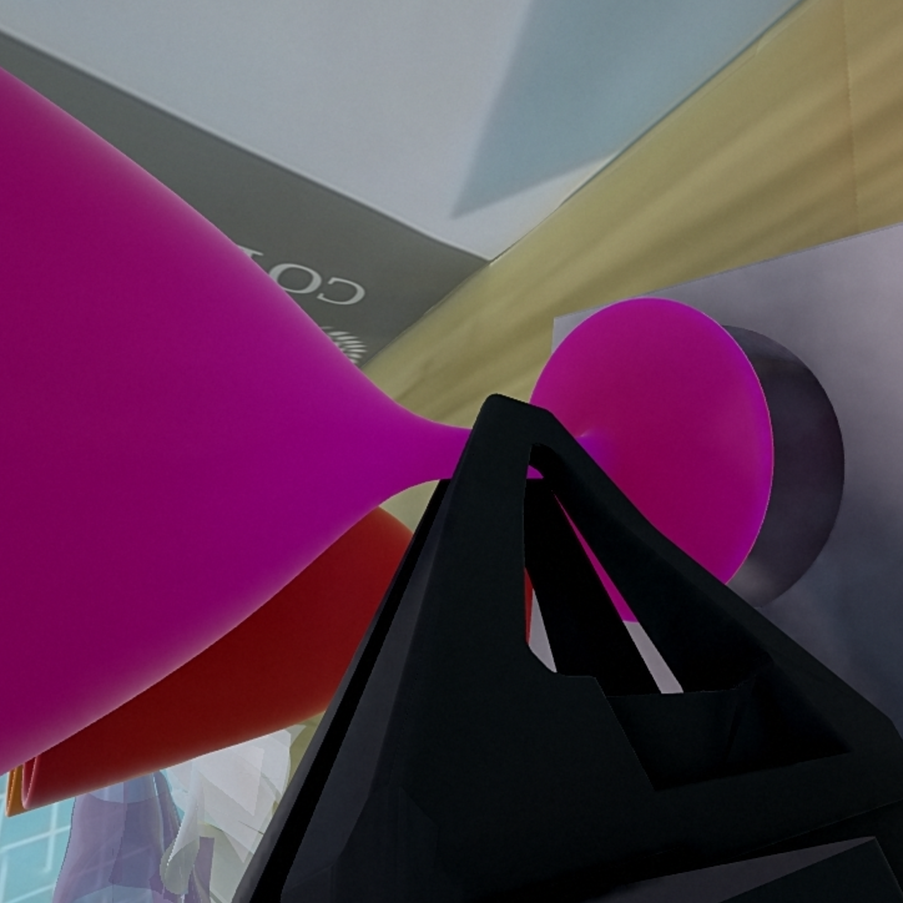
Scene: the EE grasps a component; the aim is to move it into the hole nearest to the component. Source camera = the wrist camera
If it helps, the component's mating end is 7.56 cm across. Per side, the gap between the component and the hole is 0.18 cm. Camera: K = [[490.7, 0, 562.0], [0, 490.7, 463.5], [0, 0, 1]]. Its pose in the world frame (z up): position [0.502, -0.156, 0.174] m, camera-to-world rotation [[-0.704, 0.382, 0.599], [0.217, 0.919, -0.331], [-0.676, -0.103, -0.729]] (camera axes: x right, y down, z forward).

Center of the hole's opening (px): (680, 469)
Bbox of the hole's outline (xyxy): [571, 324, 844, 621]
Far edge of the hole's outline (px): (574, 449)
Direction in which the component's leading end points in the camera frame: [0.75, 0.02, 0.67]
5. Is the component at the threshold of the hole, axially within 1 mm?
No
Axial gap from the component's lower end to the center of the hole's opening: 23.1 mm
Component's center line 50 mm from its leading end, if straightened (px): (444, 427)
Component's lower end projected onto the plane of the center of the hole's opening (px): (670, 468)
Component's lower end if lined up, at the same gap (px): (631, 460)
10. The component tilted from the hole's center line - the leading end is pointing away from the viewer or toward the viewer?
Toward
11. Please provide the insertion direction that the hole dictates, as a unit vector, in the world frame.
[0.00, 0.00, -1.00]
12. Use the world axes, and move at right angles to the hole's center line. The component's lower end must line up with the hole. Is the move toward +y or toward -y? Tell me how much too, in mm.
+y, 1.4 mm
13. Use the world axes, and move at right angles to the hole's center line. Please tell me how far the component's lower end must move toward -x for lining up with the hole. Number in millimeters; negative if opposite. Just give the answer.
2.9
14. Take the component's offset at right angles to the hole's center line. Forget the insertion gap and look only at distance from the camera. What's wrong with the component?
Too far from the camera.
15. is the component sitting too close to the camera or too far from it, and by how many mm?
too far from the camera, 3.2 mm
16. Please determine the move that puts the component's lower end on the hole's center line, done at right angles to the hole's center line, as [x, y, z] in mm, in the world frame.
[-2.9, 1.4, 0.0]
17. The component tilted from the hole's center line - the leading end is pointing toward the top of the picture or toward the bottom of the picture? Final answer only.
Up
